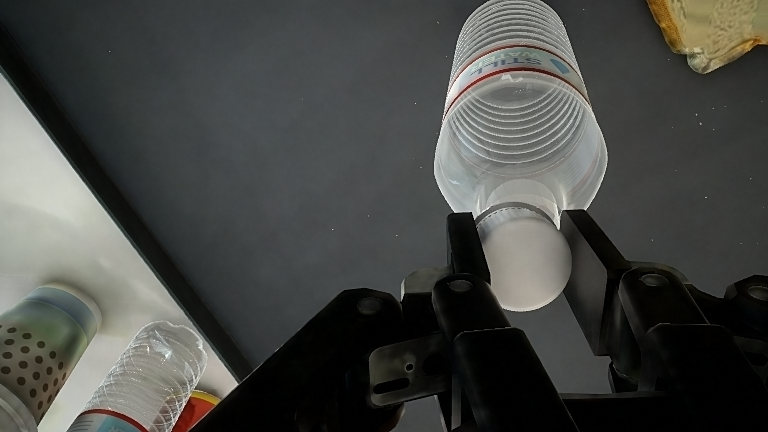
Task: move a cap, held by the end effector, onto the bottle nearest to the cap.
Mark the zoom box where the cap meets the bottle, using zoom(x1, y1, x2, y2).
zoom(440, 170, 620, 350)
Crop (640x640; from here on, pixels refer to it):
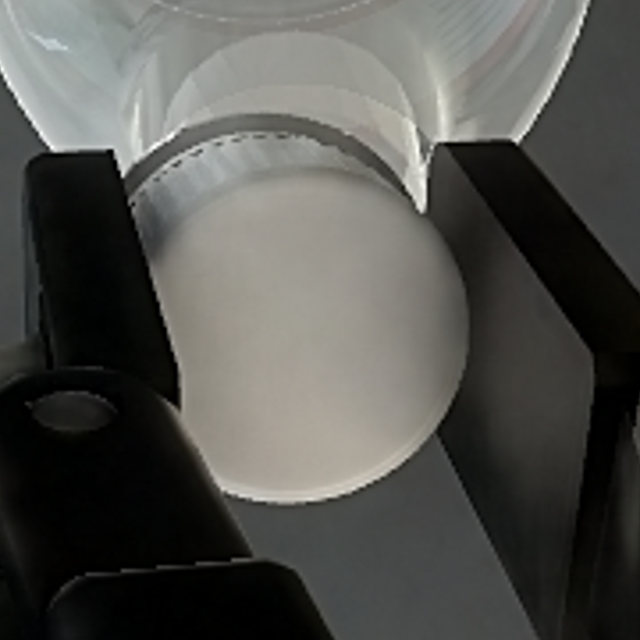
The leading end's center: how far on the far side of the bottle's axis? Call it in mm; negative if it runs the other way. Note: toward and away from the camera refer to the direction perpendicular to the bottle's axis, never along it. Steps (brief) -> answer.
Leading end at (253, 280), bottle at (293, 222)
Gap along the axis ≈ 13.7 mm
Pushed straight on, it lands at (250, 188)
Its miss has a component of 36.2 px closer to the camera
Scale that way ≈ 10.05 px/mm
Offset = 36.2 / 10.05 = 3.6 mm
=> -3.6
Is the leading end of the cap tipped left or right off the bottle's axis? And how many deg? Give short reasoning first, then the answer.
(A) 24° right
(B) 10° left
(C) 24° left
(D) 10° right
Leading end at (253, 280)
10 mm back along its center line: (278, 315)
If it were straight, that would be at (255, 355)
The difference has a component of 24.7 px right
At about 13.71 px/mm, that's 24.7 / 13.71 = 1.8 mm
Its rear end leans asin(1.8 / 10) = 10° that way, so its leading end points left
=> B
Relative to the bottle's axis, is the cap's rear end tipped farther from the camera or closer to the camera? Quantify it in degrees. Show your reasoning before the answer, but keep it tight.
Leading end at (253, 280)
10 mm back along its center line: (278, 315)
If it were straight, that would be at (255, 355)
The difference has a component of 33.7 px closer to the camera
At about 10.95 px/mm, that's 33.7 / 10.95 = 3.1 mm
Its rear end leans asin(3.1 / 10) = 18° that way, so its leading end points farther from the camera
=> closer, 18°
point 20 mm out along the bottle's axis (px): (301, 363)
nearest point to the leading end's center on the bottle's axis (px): (298, 316)
